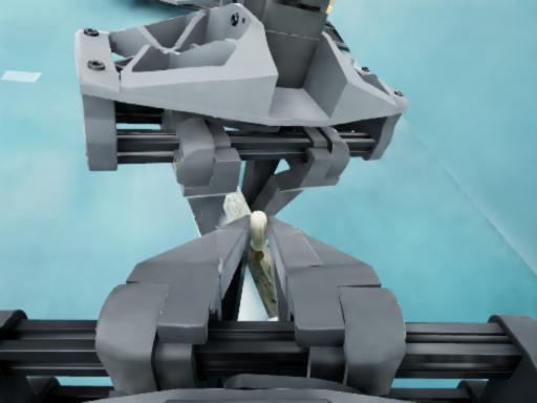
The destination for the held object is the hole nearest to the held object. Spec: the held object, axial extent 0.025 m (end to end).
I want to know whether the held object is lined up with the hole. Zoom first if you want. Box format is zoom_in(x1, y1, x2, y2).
zoom_in(200, 200, 310, 310)
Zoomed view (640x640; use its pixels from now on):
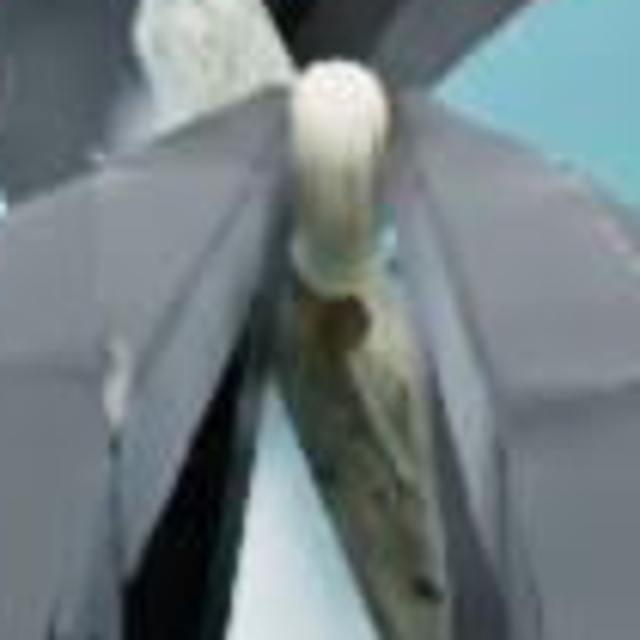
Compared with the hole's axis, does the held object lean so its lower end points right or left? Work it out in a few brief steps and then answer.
Lower end at (339, 271)
20 mm back along its center line: (338, 124)
If it were straight, that would be at (403, 124)
The difference has a component of 59.6 px left
At about 12.0 px/mm, that's 59.6 / 12.0 = 5.0 mm
Its top leans asin(5.0 / 20) = 14° that way, so its lower end points right
=> right
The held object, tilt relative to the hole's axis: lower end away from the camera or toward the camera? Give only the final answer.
away
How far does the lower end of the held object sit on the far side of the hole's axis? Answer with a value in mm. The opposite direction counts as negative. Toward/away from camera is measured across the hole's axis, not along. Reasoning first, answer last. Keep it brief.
Lower end at (339, 271), hole at (331, 317)
Gap along the axis ≈ 4.3 mm
Pushed straight in, it lands at (327, 299)
Its miss has a component of 14.8 px away from the camera
Scale that way ≈ 8.53 px/mm
Offset = 14.8 / 8.53 = 1.7 mm
=> +1.7
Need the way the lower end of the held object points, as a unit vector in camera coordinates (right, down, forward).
[-0.02, 0.70, 0.71]
